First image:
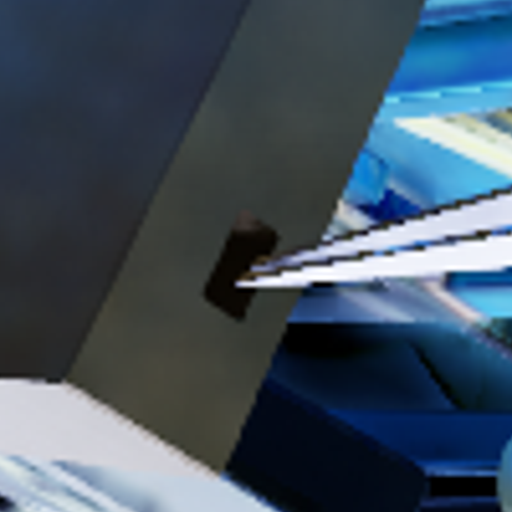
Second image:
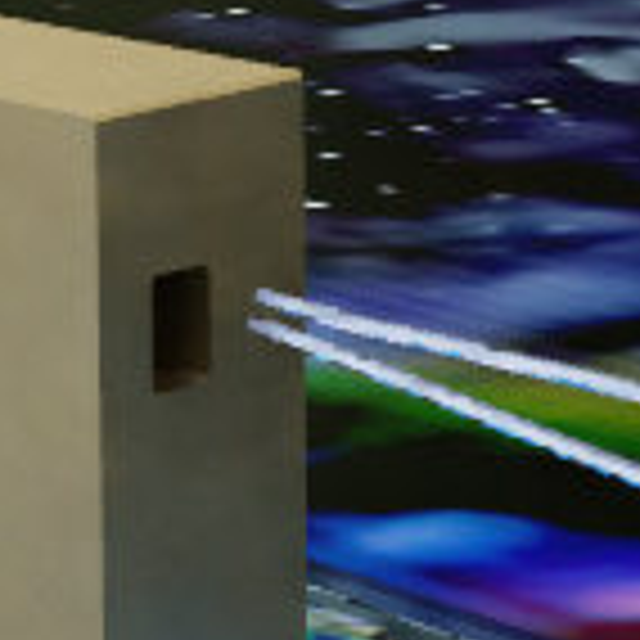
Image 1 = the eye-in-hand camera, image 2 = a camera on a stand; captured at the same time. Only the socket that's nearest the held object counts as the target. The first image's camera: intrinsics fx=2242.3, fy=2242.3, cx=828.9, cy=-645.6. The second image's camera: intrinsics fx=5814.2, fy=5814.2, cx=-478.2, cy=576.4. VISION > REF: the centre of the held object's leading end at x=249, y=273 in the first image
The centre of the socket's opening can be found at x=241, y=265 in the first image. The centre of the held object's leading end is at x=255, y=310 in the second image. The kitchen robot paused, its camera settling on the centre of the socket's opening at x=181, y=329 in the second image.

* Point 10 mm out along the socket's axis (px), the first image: x=337, y=269
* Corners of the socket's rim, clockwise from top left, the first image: x=241, y=207, x=281, y=235, x=241, y=324, x=200, y=296
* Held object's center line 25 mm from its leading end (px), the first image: x=501, y=225
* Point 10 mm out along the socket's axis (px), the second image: x=318, y=361
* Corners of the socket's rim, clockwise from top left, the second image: x=151, y=276, x=209, y=262, x=210, y=381, x=152, y=396
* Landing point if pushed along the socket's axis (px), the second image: x=206, y=299
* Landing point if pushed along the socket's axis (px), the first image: x=215, y=271

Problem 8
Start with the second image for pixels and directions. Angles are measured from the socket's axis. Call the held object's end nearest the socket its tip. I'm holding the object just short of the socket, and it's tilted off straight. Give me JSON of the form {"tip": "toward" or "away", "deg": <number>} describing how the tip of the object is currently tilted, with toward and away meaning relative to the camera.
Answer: {"tip": "toward", "deg": 7}

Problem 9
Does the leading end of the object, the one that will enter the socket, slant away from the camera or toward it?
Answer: toward

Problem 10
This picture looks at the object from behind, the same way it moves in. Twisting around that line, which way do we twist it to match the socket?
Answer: Counterclockwise.

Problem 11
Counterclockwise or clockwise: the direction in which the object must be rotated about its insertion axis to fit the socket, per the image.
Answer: counterclockwise

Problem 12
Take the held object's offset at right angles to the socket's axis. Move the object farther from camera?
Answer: No
